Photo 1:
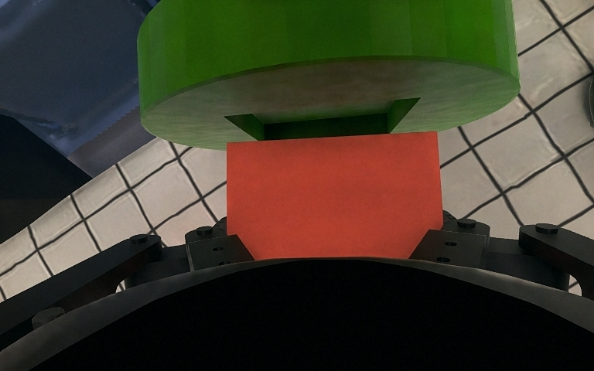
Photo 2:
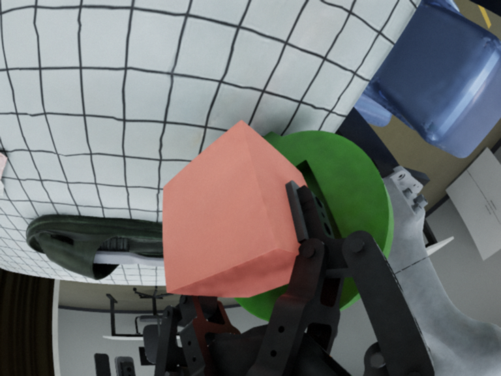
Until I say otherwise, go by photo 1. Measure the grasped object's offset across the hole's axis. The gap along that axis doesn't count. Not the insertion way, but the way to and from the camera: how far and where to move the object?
15.8 mm farther from the camera

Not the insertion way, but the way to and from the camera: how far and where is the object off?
15.8 mm too close to the camera

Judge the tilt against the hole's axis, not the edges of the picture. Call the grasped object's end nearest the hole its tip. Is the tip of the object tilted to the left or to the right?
The tip is tilted to the right.

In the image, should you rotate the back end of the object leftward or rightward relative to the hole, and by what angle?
Rightward, 2°

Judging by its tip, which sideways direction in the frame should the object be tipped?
Left

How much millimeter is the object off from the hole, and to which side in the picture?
2.0 mm to the right

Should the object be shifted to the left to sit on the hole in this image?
Yes

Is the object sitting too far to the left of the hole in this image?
No
